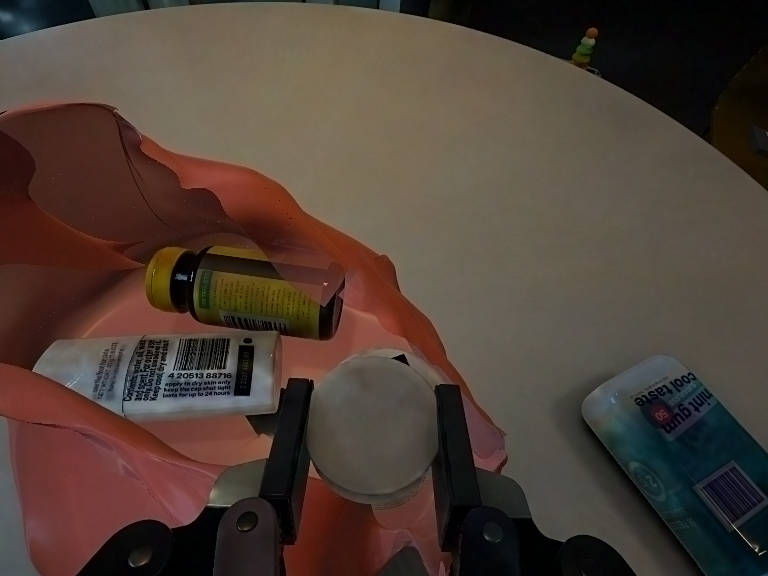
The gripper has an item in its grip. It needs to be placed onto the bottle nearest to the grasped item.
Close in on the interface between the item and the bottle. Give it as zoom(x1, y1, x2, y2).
zoom(200, 210, 540, 550)
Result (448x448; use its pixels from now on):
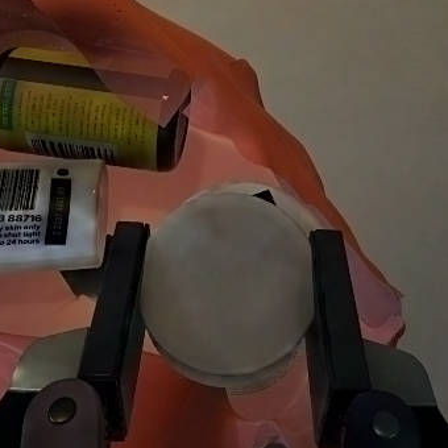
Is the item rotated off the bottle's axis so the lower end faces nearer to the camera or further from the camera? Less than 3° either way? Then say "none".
none
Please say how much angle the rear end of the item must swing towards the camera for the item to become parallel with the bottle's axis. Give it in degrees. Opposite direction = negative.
1
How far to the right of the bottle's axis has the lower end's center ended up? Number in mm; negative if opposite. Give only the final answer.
-3.3
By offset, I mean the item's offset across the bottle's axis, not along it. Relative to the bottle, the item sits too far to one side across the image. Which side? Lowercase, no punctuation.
left
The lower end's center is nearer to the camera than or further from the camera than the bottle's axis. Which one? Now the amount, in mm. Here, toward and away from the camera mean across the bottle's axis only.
Nearer, 19.9 mm
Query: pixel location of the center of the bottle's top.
[249, 234]
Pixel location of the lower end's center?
[227, 293]
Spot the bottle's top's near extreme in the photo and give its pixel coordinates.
[241, 292]
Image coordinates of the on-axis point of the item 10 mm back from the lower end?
[228, 278]
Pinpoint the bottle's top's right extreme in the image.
[306, 242]
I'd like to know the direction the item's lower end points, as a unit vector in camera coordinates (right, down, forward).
[-0.04, 0.59, 0.81]
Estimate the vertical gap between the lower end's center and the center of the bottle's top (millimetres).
12.2 mm
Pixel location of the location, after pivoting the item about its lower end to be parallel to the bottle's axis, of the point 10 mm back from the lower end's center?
[229, 279]
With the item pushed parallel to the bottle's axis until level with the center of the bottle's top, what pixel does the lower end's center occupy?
[226, 307]
